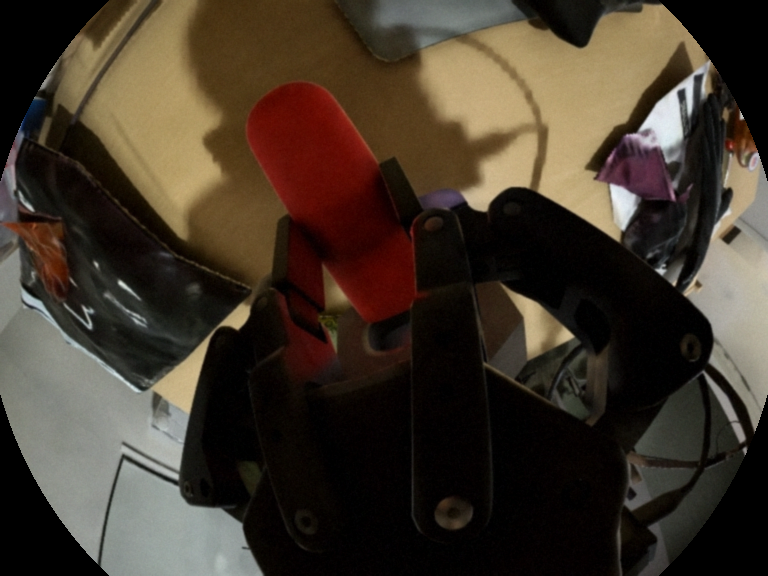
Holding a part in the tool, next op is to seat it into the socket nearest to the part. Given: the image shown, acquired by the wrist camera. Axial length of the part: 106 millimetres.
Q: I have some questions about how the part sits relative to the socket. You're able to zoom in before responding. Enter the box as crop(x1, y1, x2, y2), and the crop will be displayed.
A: crop(150, 30, 530, 410)
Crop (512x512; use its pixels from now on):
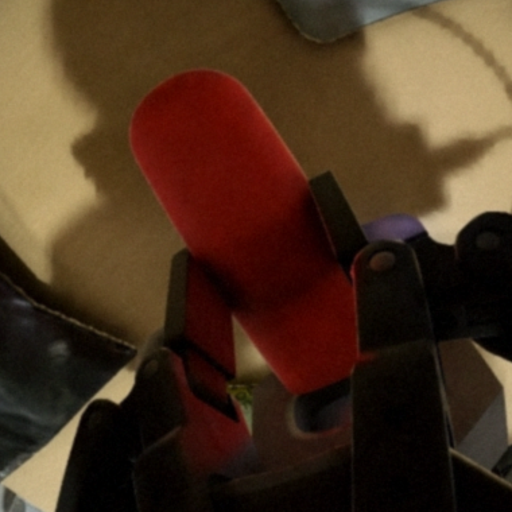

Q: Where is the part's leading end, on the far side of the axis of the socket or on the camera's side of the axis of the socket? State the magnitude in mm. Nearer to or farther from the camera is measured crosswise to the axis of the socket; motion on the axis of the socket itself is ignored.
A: far side, 15.0 mm

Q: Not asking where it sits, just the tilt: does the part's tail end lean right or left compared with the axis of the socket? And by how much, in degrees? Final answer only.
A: left, 1°

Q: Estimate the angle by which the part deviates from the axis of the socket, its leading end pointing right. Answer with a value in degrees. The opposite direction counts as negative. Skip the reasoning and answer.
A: +1

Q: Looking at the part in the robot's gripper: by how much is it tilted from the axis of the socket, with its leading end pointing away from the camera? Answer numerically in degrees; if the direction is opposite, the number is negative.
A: 0
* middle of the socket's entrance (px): (356, 389)
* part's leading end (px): (338, 361)
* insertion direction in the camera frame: [0.43, 0.70, 0.58]
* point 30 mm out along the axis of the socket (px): (318, 322)
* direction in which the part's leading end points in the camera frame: [0.44, 0.68, 0.58]
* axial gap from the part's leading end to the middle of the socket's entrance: 2.1 mm
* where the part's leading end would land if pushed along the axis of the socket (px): (340, 365)
